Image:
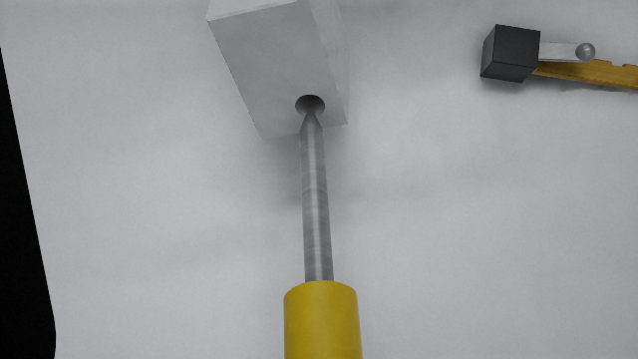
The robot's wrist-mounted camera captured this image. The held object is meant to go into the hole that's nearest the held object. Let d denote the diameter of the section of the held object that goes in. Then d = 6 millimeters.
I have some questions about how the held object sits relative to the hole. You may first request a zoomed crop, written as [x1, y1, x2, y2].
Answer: [230, 40, 390, 200]
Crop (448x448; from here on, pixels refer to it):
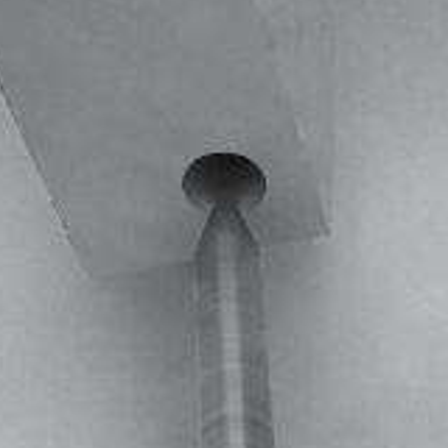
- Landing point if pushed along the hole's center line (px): [225, 198]
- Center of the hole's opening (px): [224, 185]
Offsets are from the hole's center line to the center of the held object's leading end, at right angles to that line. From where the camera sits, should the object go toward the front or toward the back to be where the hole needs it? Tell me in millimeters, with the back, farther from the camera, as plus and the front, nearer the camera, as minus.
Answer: -2 mm
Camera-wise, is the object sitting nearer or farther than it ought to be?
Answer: farther
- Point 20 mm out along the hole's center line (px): [212, 343]
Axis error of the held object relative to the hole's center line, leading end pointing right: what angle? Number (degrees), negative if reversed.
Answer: -5
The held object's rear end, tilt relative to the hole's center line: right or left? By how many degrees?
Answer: 5° right
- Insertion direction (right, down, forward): [0.04, -0.73, 0.68]
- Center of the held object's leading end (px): [224, 211]
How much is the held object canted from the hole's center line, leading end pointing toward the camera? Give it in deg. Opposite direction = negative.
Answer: 5
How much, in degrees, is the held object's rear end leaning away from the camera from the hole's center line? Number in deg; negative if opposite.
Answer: 5
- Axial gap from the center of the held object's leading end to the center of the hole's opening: 2 mm
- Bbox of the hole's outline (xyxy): [182, 152, 266, 216]
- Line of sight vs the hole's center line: 41°
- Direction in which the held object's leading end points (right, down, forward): [-0.05, -0.78, 0.62]
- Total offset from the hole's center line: 2 mm
